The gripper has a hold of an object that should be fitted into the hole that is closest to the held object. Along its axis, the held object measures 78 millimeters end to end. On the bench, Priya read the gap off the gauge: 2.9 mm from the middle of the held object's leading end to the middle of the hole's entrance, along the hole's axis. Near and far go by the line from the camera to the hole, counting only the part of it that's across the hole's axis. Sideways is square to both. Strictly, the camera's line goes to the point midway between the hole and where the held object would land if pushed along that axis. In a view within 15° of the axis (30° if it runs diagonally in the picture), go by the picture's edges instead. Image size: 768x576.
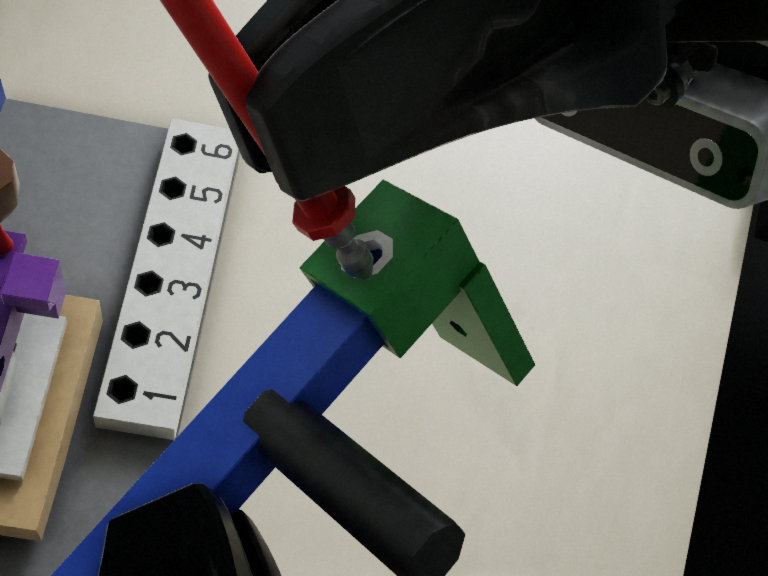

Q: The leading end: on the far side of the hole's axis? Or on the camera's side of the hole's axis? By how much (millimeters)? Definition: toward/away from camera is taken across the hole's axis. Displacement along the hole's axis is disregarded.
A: 7 mm to the camera's side
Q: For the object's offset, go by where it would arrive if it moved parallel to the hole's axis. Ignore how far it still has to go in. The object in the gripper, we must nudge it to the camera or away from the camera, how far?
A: Away from the camera, 7 mm.
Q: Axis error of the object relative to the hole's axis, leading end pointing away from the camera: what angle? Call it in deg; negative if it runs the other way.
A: 1
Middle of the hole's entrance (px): (367, 254)
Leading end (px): (365, 273)
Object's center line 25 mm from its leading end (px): (312, 192)
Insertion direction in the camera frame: [0.36, 0.56, 0.74]
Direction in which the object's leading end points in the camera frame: [0.36, 0.56, 0.75]
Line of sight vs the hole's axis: 44 degrees
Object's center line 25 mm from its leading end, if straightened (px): (312, 191)
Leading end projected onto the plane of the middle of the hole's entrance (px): (371, 282)
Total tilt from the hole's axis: 1 degree
